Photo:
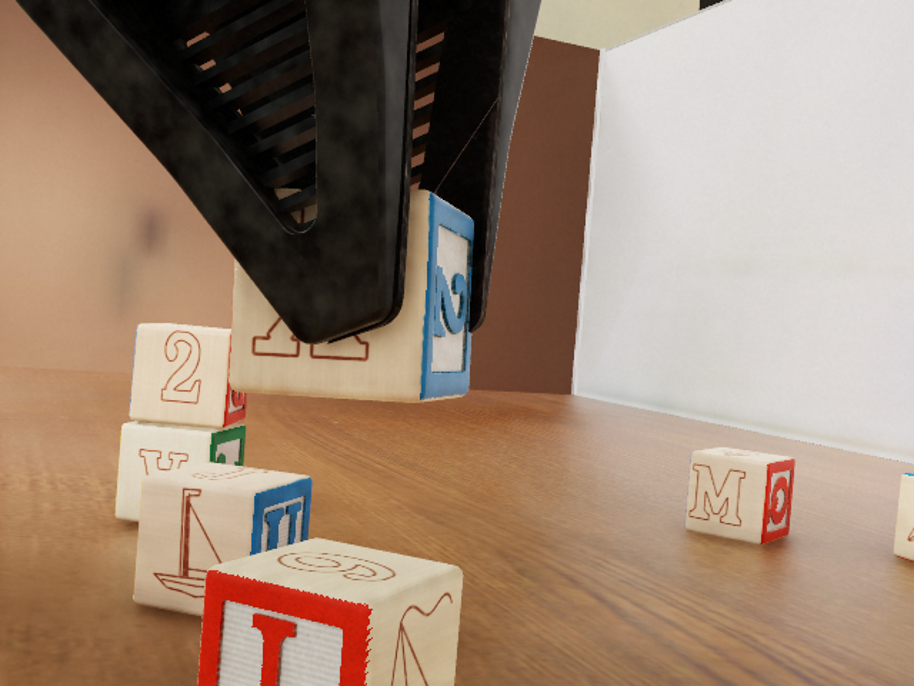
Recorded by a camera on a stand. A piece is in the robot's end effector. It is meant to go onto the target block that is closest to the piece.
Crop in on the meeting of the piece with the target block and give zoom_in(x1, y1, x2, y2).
zoom_in(0, 156, 530, 686)
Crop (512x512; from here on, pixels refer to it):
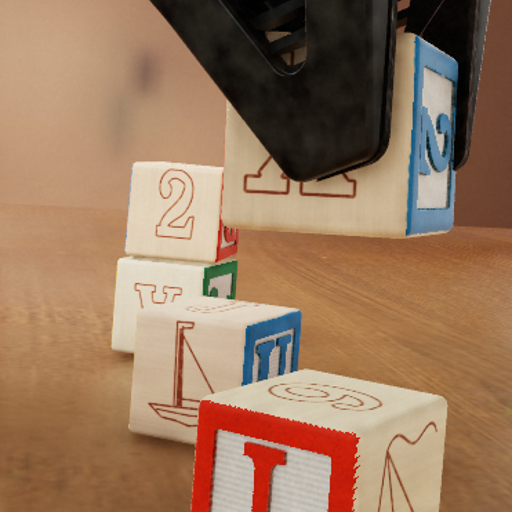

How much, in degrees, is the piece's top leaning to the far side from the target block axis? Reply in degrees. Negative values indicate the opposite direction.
2

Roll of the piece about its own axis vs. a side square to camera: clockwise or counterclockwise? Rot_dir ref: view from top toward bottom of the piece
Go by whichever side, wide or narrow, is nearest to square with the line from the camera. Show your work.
Across its bottom, its midline runs from (257, 225) to (433, 236)
Square to the camera, that would run from (249, 226) to (435, 235)
So it's rolled about 19° clockwise
Answer: clockwise

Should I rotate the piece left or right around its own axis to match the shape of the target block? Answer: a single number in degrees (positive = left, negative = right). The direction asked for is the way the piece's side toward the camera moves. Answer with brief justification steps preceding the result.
Across its bottom, its midline runs from (257, 225) to (433, 236)
Matched to the target block, that would run from (267, 225) to (425, 236)
So it's rolled about 13° right
Answer: 13

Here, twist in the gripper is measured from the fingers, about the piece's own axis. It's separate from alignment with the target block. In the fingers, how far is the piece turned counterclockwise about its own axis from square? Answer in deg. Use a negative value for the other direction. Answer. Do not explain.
12

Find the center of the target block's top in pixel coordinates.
(328, 395)

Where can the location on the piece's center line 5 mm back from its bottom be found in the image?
(345, 200)

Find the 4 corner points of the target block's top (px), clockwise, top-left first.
(195, 395), (304, 366), (451, 395), (359, 433)

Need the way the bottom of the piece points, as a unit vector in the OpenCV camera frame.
[-0.05, 1.00, -0.01]

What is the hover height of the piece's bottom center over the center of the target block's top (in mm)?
27.1 mm

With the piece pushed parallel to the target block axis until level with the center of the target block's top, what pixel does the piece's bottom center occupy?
(330, 396)

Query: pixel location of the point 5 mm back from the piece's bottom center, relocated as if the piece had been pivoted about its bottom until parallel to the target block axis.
(345, 200)
